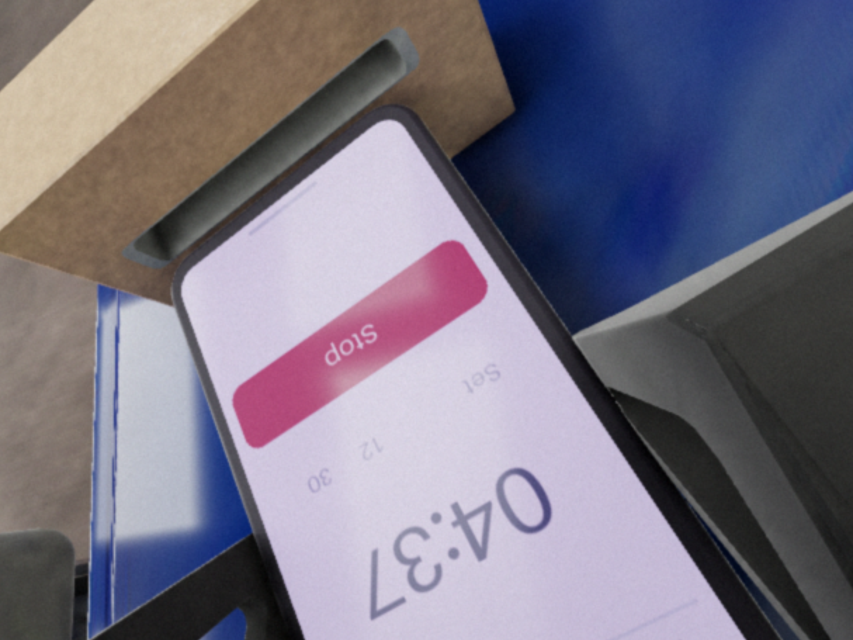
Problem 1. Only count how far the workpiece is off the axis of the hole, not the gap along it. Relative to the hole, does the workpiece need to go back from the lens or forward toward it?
Forward toward the lens, 6 mm.
